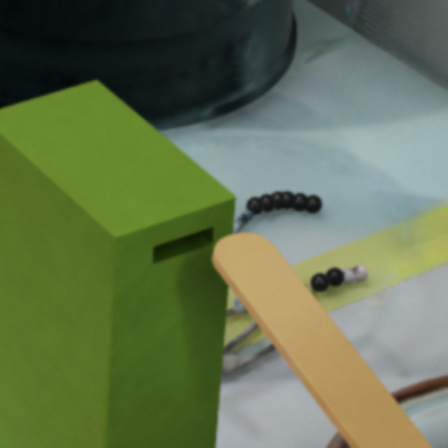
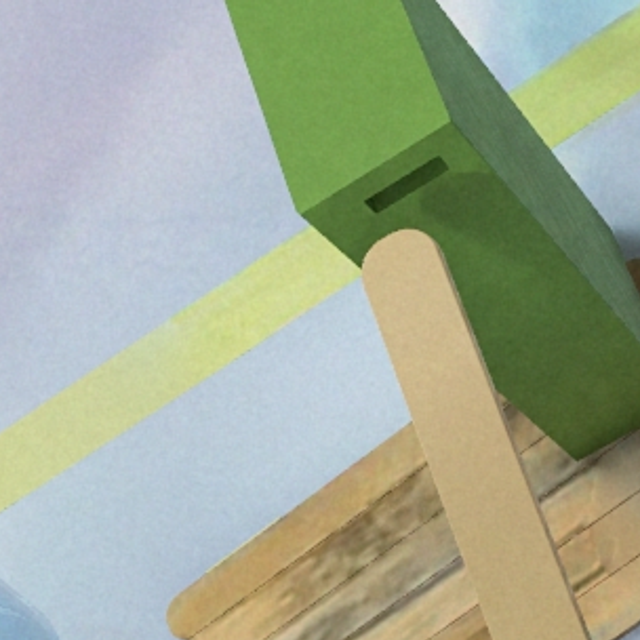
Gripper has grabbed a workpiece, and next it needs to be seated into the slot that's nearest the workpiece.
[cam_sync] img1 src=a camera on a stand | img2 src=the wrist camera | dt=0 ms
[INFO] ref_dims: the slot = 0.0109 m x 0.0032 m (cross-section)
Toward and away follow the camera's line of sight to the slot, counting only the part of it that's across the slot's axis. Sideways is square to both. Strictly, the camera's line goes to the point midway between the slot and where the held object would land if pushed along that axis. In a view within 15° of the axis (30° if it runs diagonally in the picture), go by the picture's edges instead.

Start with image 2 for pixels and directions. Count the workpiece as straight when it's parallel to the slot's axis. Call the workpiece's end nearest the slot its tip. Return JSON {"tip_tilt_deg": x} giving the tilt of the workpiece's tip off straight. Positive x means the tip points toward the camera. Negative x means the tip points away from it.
{"tip_tilt_deg": 11}
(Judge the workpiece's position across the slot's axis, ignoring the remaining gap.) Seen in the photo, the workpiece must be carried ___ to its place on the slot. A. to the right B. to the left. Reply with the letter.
A
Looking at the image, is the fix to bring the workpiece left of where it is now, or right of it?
The fix is to bring it right.
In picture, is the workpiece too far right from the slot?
No
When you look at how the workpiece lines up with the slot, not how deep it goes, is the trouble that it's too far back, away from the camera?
No
